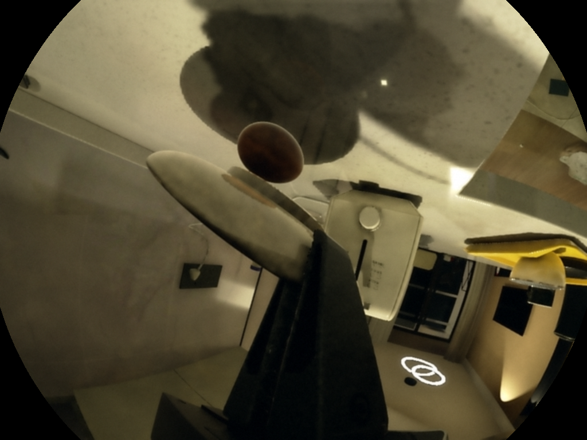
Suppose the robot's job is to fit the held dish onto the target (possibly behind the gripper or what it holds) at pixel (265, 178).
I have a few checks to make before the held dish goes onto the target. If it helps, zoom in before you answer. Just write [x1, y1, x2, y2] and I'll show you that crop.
[200, 140, 370, 310]
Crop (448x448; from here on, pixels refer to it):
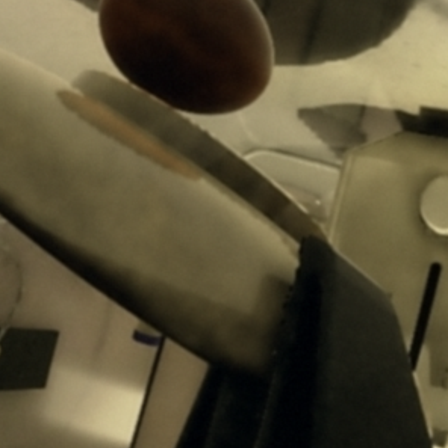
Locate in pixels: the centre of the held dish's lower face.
(207, 165)
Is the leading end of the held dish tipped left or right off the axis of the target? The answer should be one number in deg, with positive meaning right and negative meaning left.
+19.1
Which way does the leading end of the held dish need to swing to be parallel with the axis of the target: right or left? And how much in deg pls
Left, 19.1°
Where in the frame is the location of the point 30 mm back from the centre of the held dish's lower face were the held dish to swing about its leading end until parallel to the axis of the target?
(176, 267)
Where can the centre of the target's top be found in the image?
(173, 101)
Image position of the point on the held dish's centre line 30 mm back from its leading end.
(144, 251)
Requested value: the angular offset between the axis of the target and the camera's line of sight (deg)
77.2°
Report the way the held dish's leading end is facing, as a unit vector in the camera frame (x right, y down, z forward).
[0.58, -0.81, 0.12]
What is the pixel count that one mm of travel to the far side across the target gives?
0.8
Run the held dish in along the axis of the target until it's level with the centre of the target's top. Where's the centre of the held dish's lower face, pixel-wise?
(222, 117)
